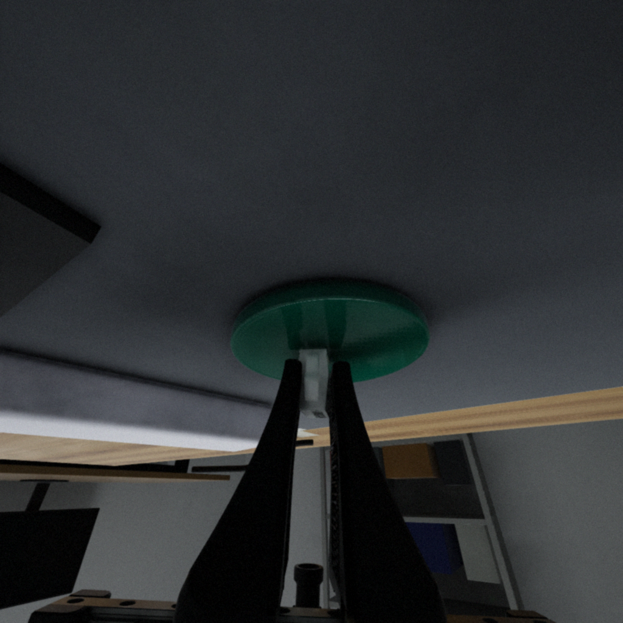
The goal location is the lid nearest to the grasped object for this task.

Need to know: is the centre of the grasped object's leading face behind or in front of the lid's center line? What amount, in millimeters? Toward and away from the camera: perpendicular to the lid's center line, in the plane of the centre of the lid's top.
behind, 0.5 mm

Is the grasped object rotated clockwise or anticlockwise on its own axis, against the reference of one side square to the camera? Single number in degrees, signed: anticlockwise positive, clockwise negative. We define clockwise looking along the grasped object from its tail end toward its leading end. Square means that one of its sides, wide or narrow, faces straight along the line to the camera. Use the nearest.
6

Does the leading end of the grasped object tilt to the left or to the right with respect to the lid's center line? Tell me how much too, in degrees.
0°

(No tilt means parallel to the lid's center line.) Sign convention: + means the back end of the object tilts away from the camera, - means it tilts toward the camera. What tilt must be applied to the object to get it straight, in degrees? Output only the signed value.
-5

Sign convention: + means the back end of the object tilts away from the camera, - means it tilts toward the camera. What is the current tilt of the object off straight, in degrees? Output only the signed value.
+5

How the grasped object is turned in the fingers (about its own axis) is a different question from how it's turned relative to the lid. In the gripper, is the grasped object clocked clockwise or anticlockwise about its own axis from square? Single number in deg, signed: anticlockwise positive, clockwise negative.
9

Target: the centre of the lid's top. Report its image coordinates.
[328, 353]

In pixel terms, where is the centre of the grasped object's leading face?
[316, 357]

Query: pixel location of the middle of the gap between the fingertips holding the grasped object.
[316, 371]

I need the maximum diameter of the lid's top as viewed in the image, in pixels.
200 px

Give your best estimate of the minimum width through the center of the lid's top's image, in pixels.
87 px

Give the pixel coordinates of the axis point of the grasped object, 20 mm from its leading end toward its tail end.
[317, 403]

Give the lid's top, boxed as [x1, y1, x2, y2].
[230, 297, 430, 385]

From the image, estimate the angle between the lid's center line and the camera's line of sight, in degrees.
66°

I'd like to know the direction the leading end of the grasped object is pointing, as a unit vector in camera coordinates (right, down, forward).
[-0.01, -0.88, 0.48]

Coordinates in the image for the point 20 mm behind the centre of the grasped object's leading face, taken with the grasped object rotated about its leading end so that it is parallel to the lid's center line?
[316, 403]

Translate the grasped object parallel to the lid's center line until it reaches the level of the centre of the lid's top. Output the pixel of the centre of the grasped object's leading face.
[316, 354]

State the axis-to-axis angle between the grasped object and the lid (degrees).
5°
